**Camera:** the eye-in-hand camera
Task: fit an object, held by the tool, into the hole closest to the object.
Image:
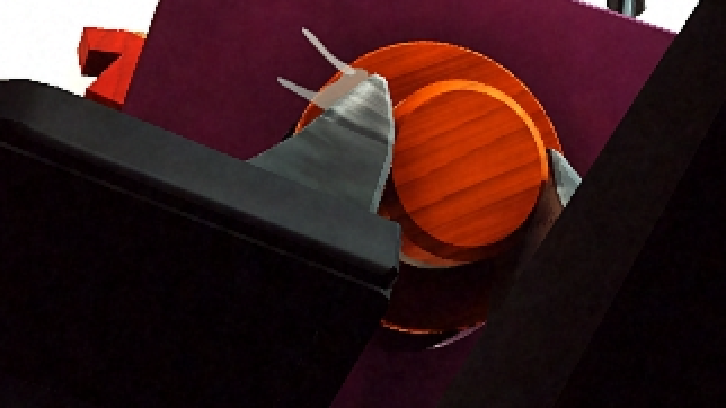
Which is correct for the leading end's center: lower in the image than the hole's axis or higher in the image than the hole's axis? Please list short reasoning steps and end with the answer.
Leading end at (427, 185), hole at (403, 208)
Gap along the axis ≈ 10.1 mm
Pushed straight in, it lands at (409, 198)
Its miss has a component of 10.1 px up in the image
Scale that way ≈ 7.51 px/mm
Offset = 10.1 / 7.51 = 1.3 mm
So: higher

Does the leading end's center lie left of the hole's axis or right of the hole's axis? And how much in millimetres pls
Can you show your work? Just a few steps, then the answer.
Leading end at (427, 185), hole at (403, 208)
Gap along the axis ≈ 10.1 mm
Pushed straight in, it lands at (409, 198)
Its miss has a component of 5.3 px right
Scale that way ≈ 7.38 px/mm
Offset = 5.3 / 7.38 = 0.7 mm
So: right, 0.7 mm

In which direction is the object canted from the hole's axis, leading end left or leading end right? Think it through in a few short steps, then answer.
Leading end at (427, 185)
10 mm back along its center line: (451, 174)
If it were straight, that would be at (447, 171)
The difference has a component of 5.0 px right
At about 8.21 px/mm, that's 5.0 / 8.21 = 0.6 mm
Its tail end leans asin(0.6 / 10) = 3° that way, so its leading end points left
So: left
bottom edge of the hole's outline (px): (400, 352)
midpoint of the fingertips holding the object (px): (454, 145)
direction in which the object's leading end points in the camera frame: [-0.34, 0.25, 0.91]
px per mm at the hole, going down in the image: 7.5
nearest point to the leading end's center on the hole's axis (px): (421, 196)
